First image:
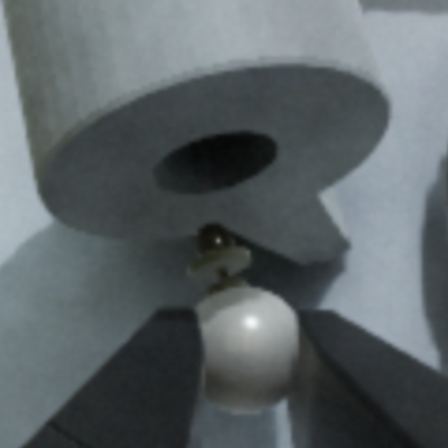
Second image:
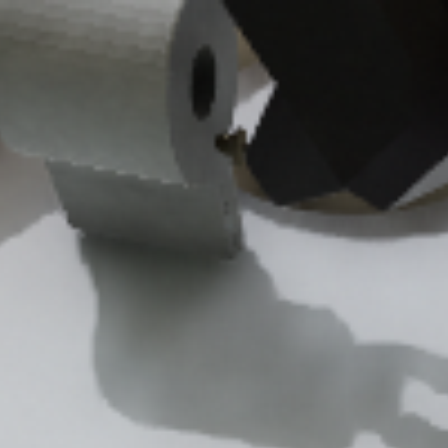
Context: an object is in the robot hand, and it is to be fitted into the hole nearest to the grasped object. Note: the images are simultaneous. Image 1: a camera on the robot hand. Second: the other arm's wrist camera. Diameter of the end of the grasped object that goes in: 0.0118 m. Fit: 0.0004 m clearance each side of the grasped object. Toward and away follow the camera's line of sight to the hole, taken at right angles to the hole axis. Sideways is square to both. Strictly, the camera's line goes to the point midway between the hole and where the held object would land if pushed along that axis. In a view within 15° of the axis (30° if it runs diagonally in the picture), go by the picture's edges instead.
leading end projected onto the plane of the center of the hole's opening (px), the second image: (204, 139)
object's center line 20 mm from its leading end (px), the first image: (259, 406)
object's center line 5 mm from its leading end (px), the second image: (241, 147)
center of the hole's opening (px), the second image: (203, 83)
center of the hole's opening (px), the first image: (215, 164)
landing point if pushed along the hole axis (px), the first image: (204, 206)
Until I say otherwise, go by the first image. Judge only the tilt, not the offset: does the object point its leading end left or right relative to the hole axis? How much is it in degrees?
left, 1°
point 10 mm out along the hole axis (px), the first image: (238, 256)
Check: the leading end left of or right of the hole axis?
left
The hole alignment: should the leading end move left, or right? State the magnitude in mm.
right, 2.1 mm
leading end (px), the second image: (215, 141)
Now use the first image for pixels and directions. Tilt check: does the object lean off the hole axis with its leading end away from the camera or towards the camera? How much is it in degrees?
towards, 3°
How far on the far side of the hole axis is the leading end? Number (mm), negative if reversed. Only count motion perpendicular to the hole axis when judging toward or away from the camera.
9.4
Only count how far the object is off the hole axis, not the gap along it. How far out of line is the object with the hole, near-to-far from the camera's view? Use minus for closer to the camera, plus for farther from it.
+9.4 mm
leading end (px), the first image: (209, 225)
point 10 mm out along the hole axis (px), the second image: (254, 92)
